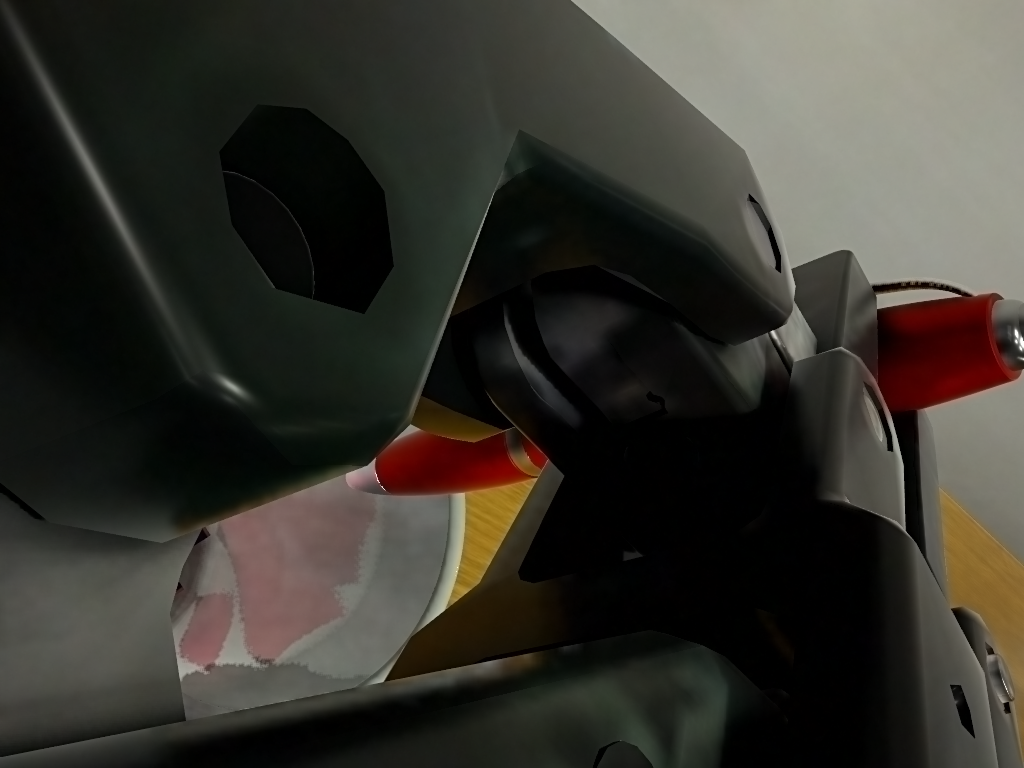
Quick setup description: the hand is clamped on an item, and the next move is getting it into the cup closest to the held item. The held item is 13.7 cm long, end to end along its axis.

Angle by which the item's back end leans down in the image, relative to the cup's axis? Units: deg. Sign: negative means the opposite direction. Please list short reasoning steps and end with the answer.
Leading end at [353, 478]
50 mm back along its center line: [526, 440]
If it were straight, that would be at [524, 436]
The difference has a component of 4.7 px down in the image
At about 6.14 px/mm, that's 4.7 / 6.14 = 0.8 mm
Its back end leans asin(0.8 / 50) = 1° that way, so its leading end points up in the image
Final answer: +1
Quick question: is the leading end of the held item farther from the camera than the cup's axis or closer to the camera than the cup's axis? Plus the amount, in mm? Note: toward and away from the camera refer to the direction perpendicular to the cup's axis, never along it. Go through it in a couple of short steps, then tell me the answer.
Leading end at [353, 478], cup at [292, 491]
Gap along the axis ≈ 3.8 mm
Pushed straight in, it lands at [343, 480]
Its miss has a component of 52.3 px farther from the camera
Scale that way ≈ 4.36 px/mm
Offset = 52.3 / 4.36 = 12.0 mm
Final answer: 12.0 mm farther
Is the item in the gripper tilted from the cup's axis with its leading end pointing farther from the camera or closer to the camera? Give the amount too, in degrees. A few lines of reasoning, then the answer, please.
If it were straight, the item would be seen about 34° from end-on
It's seen about 35° from end-on
Its back end leans 35 - 34 = 1° farther from the camera, so its leading end points closer to the camera
Final answer: 1 deg closer
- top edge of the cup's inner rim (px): [244, 285]
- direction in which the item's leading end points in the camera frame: [-0.68, 0.19, 0.71]
